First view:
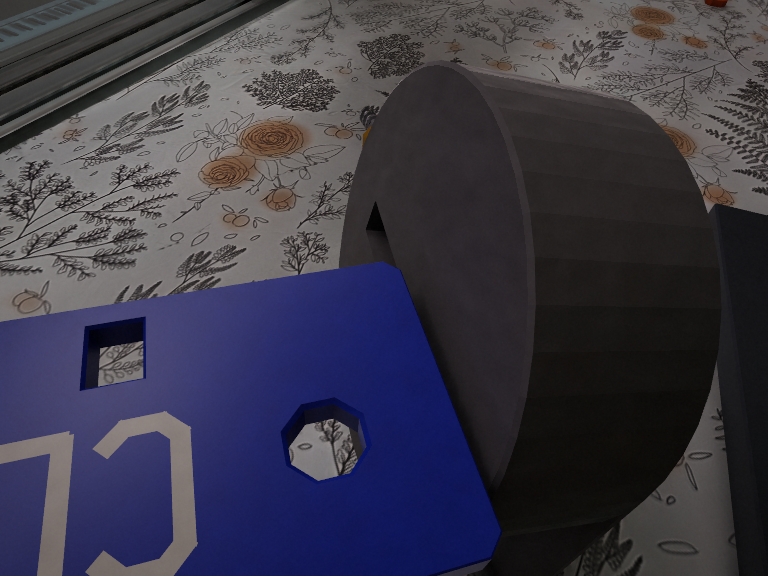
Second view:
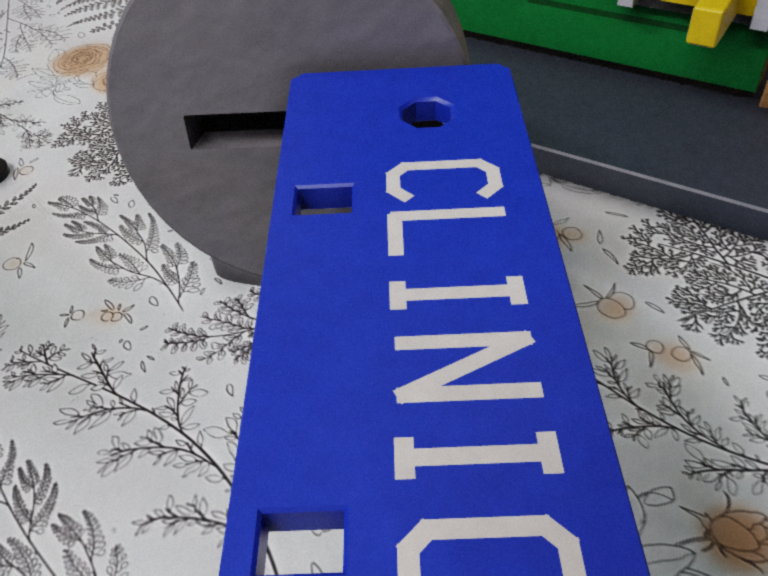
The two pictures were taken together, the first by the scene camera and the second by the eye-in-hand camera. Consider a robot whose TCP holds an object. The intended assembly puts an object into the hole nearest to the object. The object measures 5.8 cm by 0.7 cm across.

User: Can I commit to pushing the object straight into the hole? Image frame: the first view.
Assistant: Not yet. Tilt the object's back end 10 degrees up in the image and 8 degrees towards the camera, pivoting on its leading end. Shift the object 18 mm up in the image and 31 mm away from the camera. Then push it straight in.
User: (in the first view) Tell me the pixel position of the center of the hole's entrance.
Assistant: [395, 300]
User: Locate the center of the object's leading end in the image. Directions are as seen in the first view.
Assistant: [440, 388]
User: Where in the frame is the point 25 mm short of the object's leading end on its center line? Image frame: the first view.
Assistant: [301, 418]
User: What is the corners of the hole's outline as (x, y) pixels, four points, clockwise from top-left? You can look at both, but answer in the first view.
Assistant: [375, 200], [439, 402], [421, 428], [365, 229]
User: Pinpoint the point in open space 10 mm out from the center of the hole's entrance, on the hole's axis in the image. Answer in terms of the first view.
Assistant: [355, 299]
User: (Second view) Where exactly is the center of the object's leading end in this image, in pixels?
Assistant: [400, 79]
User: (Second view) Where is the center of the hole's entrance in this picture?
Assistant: [290, 128]
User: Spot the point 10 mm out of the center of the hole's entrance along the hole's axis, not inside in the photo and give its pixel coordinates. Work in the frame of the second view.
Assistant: [284, 141]
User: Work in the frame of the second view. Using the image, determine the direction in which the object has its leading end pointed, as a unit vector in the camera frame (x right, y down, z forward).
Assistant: [-0.02, -0.72, 0.70]
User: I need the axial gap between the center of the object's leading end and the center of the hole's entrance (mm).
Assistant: 4
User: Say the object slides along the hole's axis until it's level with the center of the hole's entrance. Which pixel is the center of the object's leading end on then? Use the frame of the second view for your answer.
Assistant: [400, 75]
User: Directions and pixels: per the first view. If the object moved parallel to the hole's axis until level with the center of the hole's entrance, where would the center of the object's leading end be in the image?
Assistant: [458, 387]
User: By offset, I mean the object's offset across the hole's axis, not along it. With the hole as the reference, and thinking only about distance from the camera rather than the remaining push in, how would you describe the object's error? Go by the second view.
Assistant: Closer to the camera than the target
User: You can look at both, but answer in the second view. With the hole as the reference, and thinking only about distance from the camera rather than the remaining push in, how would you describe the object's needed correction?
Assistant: Further from the camera
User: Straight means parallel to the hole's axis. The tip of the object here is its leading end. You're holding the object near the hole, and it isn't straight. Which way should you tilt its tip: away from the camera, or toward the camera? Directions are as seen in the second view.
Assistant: away
